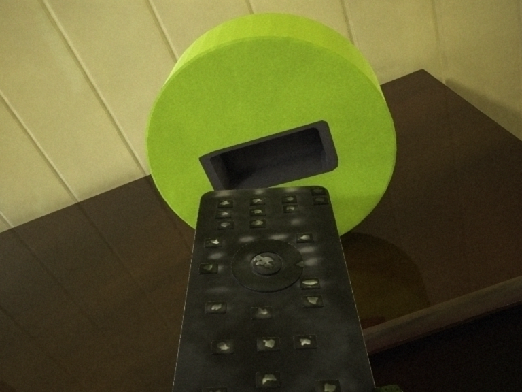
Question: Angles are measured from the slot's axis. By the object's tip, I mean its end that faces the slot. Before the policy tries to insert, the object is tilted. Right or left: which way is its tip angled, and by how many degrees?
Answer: Left, 4.5 degrees

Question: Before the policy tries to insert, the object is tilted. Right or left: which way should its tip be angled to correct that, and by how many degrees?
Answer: Right, 4.5 degrees

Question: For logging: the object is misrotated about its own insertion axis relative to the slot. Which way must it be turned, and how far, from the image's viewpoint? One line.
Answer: counterclockwise 16.8 degrees

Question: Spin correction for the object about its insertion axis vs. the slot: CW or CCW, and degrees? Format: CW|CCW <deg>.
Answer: CCW 16.8

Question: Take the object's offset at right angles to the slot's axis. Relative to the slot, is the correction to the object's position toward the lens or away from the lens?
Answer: Toward the lens

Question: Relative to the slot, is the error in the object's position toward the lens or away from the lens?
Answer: Away from the lens

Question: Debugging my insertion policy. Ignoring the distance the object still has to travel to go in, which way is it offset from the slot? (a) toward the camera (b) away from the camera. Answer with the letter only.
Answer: b
